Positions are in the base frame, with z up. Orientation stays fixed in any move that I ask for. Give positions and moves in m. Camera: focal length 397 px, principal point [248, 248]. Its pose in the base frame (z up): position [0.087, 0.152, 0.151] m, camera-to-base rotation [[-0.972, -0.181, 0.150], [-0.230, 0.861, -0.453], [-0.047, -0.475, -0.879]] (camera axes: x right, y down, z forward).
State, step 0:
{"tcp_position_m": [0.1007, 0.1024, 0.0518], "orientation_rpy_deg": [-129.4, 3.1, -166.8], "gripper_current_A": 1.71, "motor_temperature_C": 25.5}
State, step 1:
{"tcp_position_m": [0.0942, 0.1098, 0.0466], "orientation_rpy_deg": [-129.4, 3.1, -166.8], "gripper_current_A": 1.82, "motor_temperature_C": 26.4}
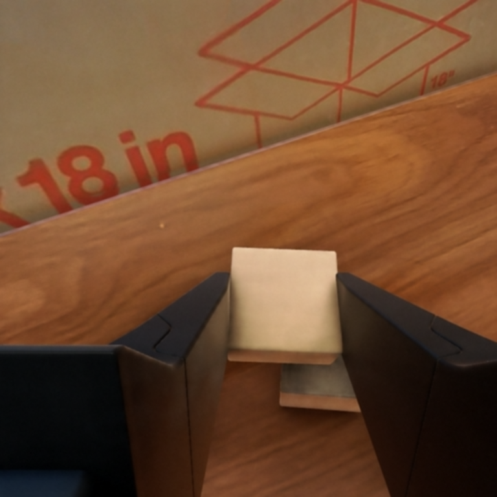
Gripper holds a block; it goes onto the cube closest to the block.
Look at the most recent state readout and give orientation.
[-129.4, 3.1, -166.8]
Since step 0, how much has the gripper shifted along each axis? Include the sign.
[-0.0065, 0.0074, -0.0052]
